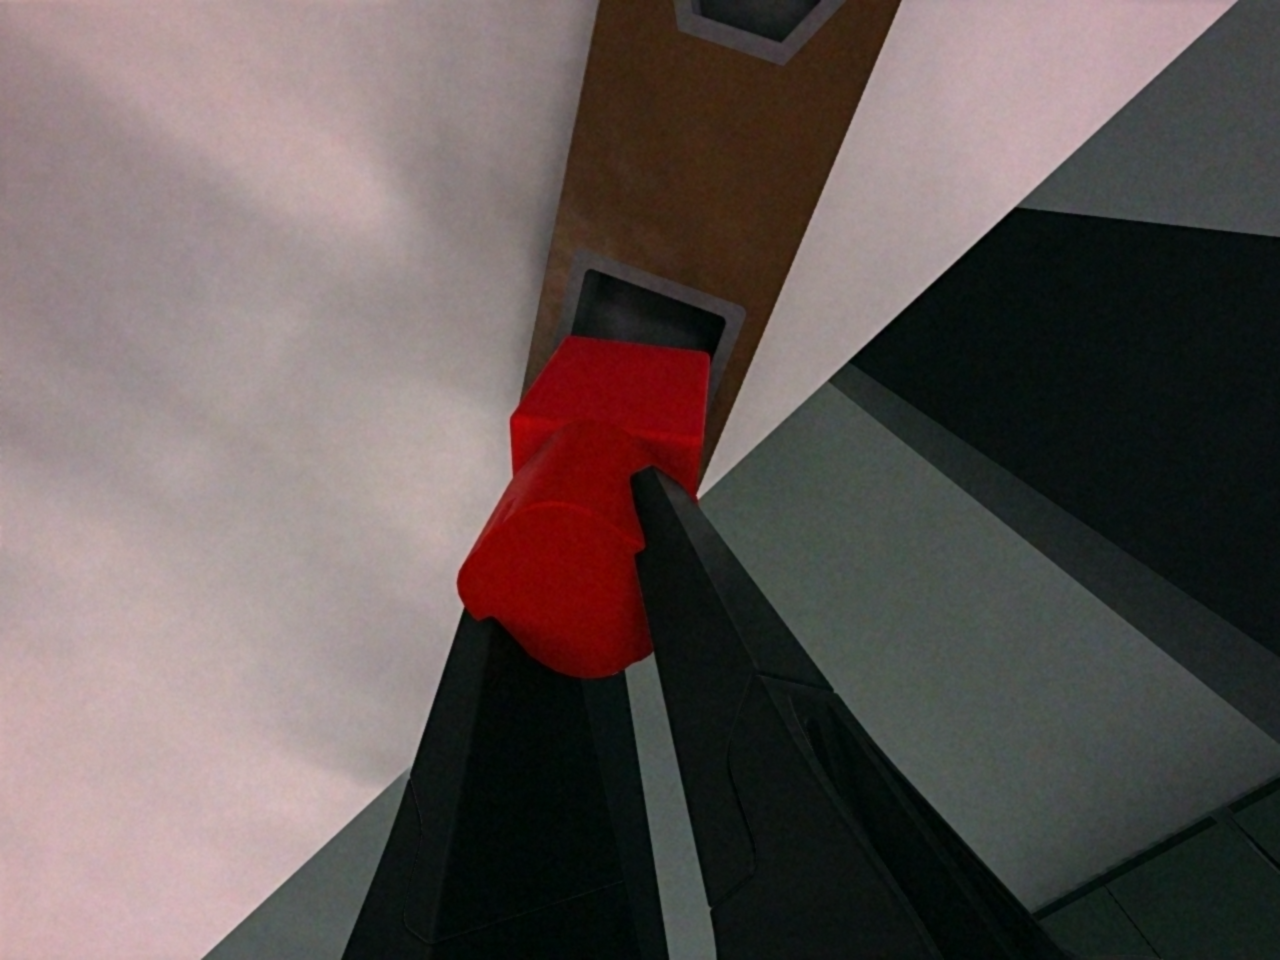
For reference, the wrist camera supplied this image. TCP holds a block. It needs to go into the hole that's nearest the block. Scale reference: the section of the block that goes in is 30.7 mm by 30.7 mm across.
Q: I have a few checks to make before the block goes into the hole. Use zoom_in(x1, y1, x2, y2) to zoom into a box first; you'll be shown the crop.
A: zoom_in(360, 20, 930, 590)
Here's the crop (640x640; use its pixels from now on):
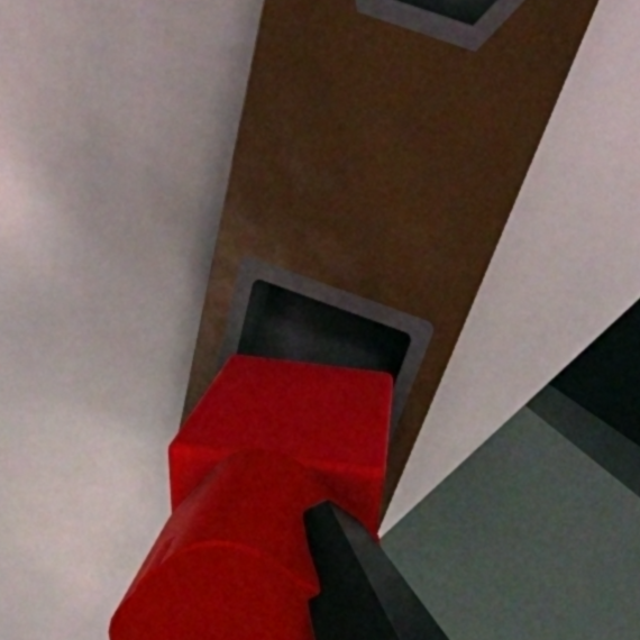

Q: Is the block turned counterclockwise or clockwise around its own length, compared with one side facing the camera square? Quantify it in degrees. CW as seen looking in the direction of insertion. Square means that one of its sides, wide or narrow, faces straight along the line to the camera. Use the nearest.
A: 11.9° counterclockwise

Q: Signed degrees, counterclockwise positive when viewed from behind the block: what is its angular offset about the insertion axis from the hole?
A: +11.5

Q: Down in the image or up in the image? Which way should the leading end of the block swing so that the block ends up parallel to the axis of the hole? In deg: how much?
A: 4.5° down

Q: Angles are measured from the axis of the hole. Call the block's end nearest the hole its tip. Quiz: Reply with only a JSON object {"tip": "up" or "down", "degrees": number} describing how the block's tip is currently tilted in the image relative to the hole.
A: {"tip": "up", "degrees": 4.5}

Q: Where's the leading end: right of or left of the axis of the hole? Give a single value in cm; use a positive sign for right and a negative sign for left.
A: 0.0

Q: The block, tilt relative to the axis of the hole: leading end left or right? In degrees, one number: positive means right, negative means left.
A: -5.7

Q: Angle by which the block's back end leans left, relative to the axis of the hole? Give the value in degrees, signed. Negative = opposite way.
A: -5.7

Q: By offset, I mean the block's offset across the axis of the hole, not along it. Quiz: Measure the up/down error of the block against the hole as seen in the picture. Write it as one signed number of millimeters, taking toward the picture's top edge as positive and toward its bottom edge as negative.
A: -9 mm

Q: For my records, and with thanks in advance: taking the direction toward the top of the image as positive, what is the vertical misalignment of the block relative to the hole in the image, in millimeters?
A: -9 mm

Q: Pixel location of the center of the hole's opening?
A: [309, 383]

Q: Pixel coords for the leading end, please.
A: [305, 437]

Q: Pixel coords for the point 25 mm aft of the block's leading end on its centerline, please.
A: [283, 505]

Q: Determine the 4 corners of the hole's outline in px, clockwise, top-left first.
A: [254, 277], [413, 335], [359, 478], [219, 425]

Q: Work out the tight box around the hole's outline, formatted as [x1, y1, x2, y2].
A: [219, 277, 413, 478]

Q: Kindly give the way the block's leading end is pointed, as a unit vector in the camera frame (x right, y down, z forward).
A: [0.13, -0.55, 0.83]

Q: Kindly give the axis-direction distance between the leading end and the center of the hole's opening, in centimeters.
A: 0.5

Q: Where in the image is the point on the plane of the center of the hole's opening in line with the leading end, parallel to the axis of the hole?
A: [311, 427]

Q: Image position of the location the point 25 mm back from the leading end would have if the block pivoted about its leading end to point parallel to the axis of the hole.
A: [268, 493]
